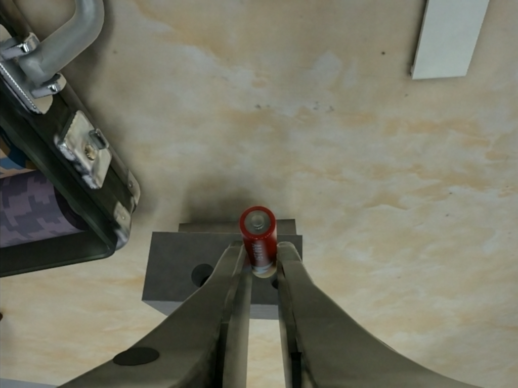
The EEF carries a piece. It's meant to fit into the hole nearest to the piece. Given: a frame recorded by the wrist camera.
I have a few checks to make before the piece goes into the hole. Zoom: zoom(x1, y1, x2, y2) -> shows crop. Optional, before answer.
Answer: zoom(200, 220, 320, 340)
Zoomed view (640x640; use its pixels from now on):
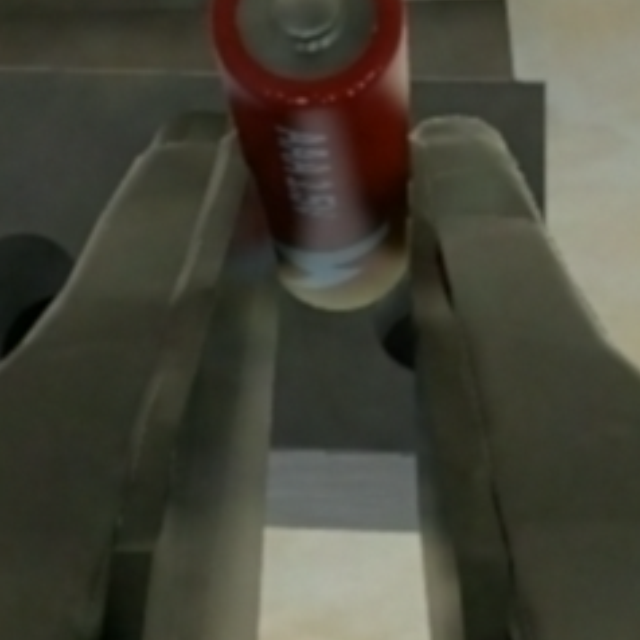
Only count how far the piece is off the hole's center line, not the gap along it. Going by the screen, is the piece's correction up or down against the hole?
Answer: The correction is up on the screen.
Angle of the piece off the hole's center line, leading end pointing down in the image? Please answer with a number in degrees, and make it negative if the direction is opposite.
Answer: 0
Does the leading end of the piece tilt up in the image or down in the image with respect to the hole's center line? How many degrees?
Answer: 0°
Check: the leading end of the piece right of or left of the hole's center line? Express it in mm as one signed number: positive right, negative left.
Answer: -6.6
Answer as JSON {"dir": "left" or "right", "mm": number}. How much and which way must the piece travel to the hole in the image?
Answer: {"dir": "right", "mm": 6.6}
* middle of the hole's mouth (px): [436, 309]
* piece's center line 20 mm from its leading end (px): [326, 150]
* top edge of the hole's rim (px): [434, 244]
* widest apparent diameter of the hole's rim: 133 px
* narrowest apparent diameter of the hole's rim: 130 px
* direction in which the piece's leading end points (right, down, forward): [0.05, 0.43, 0.90]
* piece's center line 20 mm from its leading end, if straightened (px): [325, 152]
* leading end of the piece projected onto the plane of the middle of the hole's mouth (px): [360, 362]
